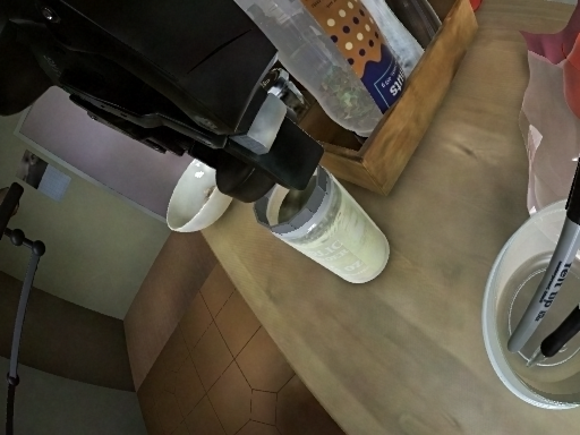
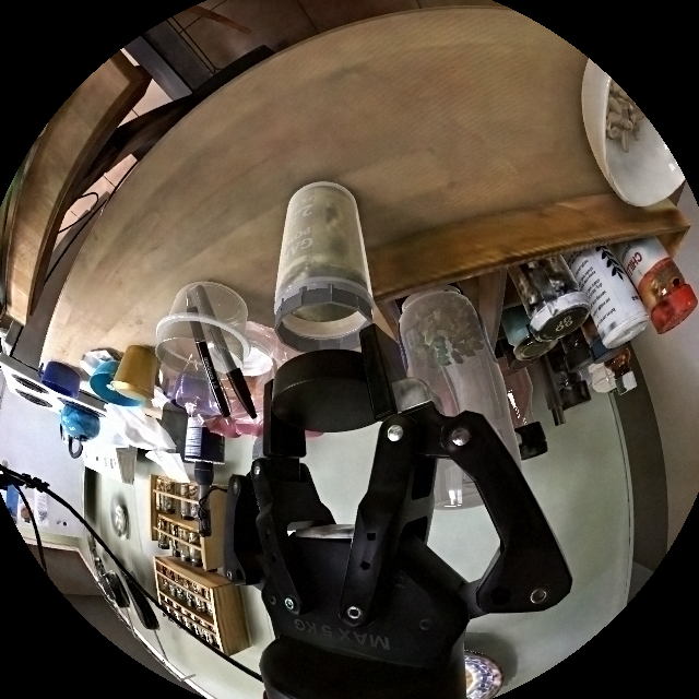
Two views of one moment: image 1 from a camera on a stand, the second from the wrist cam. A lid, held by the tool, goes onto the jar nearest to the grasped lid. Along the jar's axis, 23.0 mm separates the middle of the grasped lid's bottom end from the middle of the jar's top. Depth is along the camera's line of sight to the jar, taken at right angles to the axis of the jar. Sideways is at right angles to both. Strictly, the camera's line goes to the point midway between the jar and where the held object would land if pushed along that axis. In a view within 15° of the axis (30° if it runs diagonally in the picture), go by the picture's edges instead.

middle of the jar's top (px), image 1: (283, 188)
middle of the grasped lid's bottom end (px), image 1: (263, 153)
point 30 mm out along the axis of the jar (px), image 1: (243, 157)
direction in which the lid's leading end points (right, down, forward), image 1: [0.75, 0.30, 0.59]
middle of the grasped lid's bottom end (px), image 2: (331, 384)
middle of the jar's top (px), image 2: (324, 332)
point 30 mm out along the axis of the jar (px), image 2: (326, 394)
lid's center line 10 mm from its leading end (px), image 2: (332, 404)
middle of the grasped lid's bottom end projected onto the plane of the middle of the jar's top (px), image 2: (329, 340)
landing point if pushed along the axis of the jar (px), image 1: (292, 177)

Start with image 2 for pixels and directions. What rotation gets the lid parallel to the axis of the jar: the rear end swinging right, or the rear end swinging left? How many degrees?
right, 1 degree

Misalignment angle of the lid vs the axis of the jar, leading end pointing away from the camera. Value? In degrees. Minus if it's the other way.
11

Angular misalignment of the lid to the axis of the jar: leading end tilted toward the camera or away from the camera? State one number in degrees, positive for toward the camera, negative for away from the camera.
-11

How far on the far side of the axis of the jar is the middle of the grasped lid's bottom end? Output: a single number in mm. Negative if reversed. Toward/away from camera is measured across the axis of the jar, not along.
7.2

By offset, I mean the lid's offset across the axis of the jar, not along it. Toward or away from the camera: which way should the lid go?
Toward the camera
